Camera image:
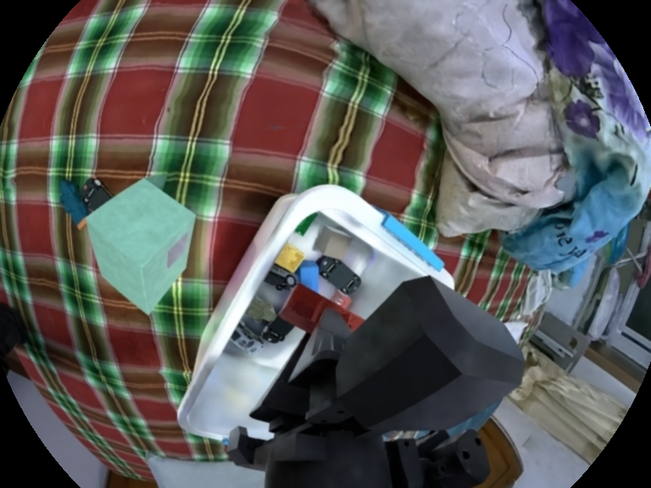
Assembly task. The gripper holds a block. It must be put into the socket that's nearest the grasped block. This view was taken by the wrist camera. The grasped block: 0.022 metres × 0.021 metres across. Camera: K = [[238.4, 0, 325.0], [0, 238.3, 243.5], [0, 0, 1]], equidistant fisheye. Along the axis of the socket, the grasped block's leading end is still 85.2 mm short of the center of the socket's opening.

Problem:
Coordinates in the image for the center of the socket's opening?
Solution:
(177, 251)

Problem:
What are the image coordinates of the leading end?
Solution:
(287, 299)

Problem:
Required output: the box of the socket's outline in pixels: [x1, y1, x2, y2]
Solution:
[167, 231, 188, 270]

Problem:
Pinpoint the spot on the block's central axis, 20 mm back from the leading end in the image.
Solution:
(311, 313)

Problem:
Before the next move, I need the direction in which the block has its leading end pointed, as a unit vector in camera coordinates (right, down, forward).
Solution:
[-0.84, -0.53, -0.10]

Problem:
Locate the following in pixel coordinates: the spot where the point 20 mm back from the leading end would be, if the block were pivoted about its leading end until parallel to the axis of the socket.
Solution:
(311, 312)

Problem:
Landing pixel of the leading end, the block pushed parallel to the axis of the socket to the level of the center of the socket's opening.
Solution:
(185, 235)

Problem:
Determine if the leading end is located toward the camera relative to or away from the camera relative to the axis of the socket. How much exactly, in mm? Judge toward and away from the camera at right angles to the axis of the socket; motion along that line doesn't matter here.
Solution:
Unclear from this view: somewhere between 7.0 mm toward and 3.0 mm away. I'd look again from closer, or from another side.

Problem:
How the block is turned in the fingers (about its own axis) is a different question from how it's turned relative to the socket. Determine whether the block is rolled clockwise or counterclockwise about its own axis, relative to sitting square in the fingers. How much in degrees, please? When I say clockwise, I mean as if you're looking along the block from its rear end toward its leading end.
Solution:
counterclockwise, 23°

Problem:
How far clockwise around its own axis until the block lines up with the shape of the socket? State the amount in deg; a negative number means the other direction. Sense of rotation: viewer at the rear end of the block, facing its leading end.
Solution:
10

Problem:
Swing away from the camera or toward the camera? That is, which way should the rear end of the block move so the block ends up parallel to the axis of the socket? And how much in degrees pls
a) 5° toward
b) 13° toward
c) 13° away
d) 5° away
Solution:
d

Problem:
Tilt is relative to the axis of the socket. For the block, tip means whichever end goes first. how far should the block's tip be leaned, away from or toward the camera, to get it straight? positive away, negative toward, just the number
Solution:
-5°

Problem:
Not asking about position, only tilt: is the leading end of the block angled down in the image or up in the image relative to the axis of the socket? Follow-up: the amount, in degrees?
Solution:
up, 1°

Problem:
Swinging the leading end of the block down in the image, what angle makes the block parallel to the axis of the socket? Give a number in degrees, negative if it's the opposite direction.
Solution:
1
